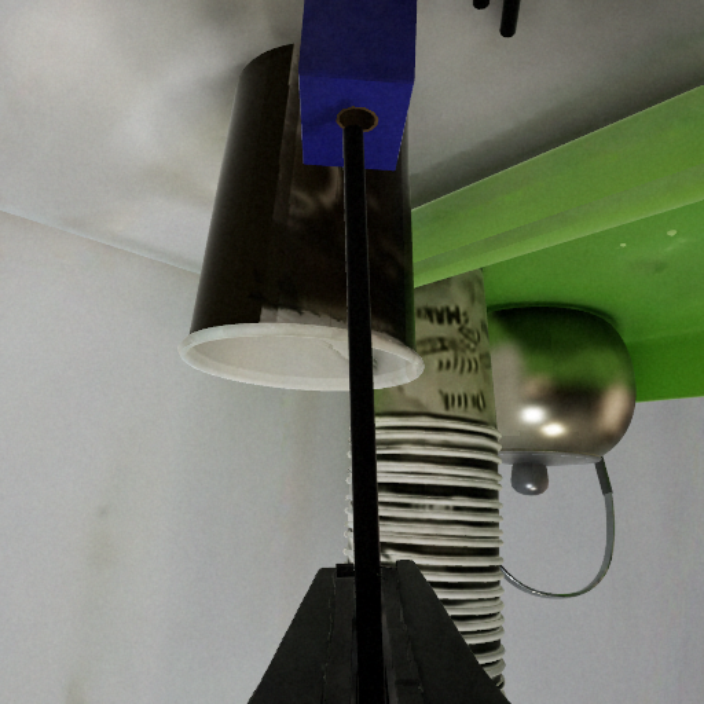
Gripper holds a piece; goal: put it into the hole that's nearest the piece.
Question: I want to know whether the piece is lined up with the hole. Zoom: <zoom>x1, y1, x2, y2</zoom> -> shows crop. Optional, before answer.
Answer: <zoom>190, 30, 440, 280</zoom>
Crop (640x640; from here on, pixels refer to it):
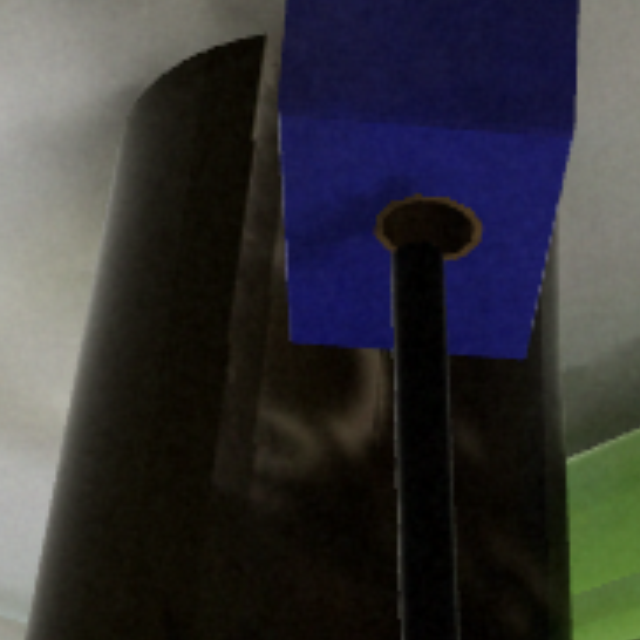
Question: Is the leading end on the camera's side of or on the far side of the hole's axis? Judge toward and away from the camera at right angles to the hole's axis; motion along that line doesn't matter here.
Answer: camera's side
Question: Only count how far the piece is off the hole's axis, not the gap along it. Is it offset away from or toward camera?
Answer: Toward
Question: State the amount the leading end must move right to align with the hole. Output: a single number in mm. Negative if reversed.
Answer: 1
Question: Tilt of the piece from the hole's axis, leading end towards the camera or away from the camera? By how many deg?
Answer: 5 deg away
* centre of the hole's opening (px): (428, 229)
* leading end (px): (417, 259)
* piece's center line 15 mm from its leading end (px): (422, 423)
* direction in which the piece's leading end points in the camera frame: [-0.03, -0.94, 0.33]
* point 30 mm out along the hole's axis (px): (408, 561)
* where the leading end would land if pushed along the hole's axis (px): (421, 184)
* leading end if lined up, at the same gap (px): (423, 302)
